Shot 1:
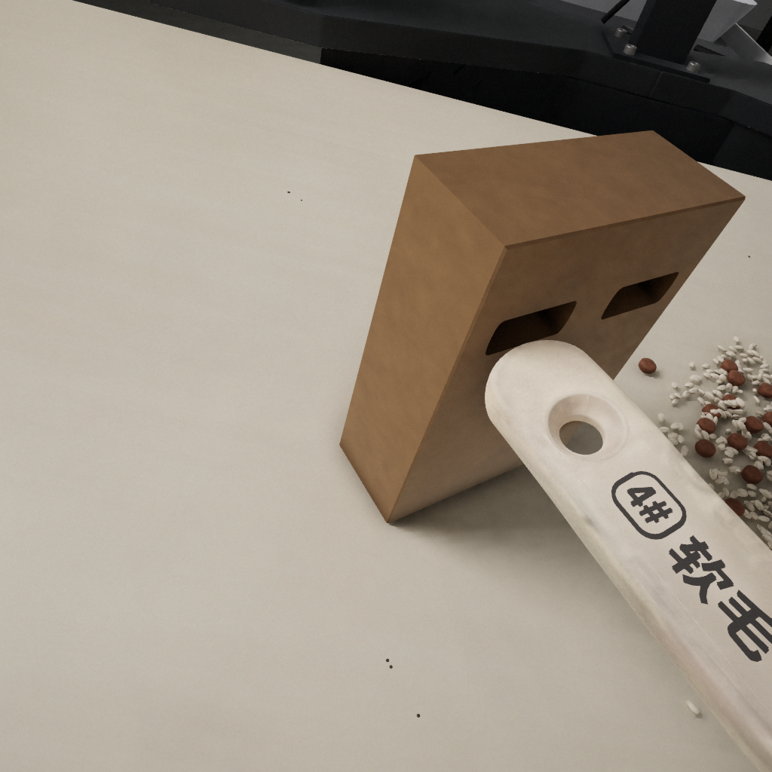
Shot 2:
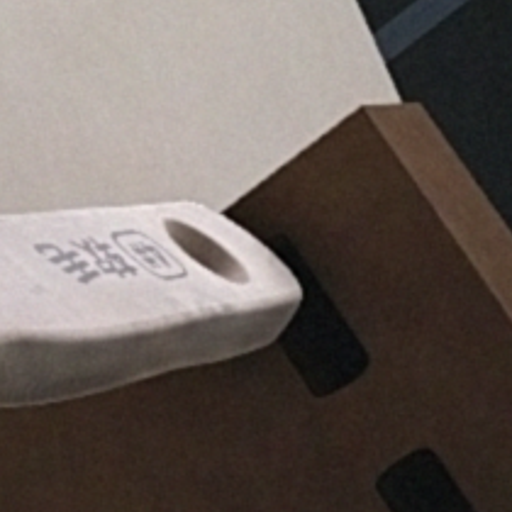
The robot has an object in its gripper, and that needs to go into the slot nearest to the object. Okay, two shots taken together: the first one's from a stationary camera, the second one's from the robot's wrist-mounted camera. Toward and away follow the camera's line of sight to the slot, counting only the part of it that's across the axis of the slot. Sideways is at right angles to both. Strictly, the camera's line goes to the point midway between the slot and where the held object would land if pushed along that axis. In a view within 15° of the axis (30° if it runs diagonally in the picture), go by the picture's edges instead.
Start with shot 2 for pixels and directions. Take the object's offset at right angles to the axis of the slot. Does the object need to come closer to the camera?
Yes.
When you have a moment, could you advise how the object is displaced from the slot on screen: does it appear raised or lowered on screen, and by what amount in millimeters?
Raised, 9 mm
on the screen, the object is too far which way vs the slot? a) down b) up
b
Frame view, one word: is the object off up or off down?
up
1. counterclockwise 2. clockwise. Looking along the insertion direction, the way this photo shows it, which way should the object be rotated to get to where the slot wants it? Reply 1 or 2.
2
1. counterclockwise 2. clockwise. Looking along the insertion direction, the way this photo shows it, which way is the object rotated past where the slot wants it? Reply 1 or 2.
1
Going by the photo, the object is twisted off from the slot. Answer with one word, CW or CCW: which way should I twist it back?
CW
